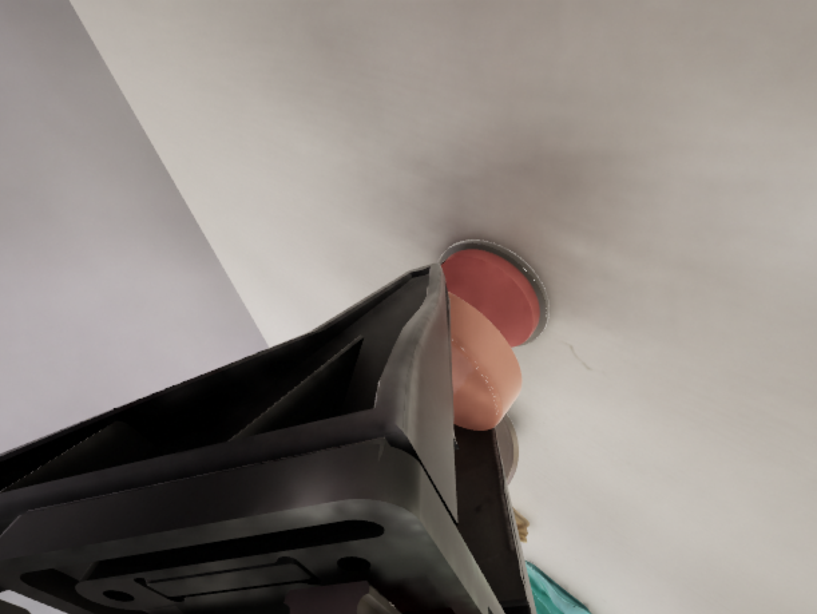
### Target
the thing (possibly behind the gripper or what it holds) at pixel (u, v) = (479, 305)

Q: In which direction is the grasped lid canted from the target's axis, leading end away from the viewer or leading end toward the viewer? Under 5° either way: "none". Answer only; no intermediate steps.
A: none

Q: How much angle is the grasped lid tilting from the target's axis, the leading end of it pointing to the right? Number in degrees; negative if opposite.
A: 0.6

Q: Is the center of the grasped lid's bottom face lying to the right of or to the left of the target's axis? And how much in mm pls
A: 2.7 mm right

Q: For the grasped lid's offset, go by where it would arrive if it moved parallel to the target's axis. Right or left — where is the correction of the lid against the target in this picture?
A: Left

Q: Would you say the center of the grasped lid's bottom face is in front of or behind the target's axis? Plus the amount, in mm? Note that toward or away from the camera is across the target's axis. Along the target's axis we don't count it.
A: 7.6 mm in front
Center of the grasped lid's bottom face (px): (451,348)
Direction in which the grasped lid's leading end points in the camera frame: [0.62, -0.60, 0.51]
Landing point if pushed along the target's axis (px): (492,301)
